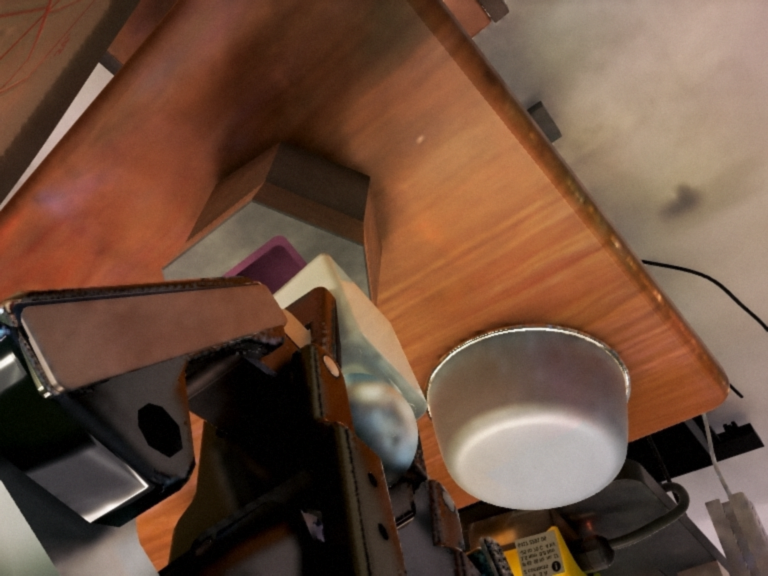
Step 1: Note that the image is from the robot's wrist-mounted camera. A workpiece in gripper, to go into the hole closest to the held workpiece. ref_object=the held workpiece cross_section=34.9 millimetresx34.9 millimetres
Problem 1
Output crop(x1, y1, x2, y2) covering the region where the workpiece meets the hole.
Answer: crop(170, 136, 610, 576)
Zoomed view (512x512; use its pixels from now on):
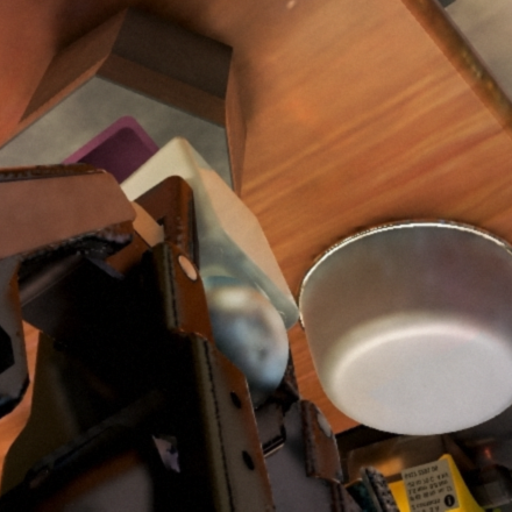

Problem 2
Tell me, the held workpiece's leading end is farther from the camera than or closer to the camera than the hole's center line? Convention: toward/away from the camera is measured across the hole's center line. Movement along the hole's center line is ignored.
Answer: Closer

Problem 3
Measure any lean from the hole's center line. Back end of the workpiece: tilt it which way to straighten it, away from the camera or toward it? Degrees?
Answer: Away from the camera, 6°

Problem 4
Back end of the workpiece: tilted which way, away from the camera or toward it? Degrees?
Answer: Toward the camera, 6°

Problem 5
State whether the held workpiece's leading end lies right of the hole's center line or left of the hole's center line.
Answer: Right

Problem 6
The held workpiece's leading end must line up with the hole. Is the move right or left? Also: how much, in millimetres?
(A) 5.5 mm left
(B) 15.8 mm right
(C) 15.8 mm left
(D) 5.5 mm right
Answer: C

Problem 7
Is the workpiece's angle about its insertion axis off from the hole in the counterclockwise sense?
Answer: Yes.
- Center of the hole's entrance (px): (119, 204)
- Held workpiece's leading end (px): (172, 218)
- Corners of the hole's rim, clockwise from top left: (33, 193), (127, 123), (204, 214), (112, 278)
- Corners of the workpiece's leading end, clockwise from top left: (80, 217), (179, 131), (259, 220), (166, 300)
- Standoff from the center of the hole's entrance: 26.0 mm
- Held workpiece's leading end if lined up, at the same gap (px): (107, 241)
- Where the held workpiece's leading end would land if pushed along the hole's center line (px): (177, 184)
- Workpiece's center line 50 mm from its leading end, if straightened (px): (158, 317)
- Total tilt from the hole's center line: 11 degrees
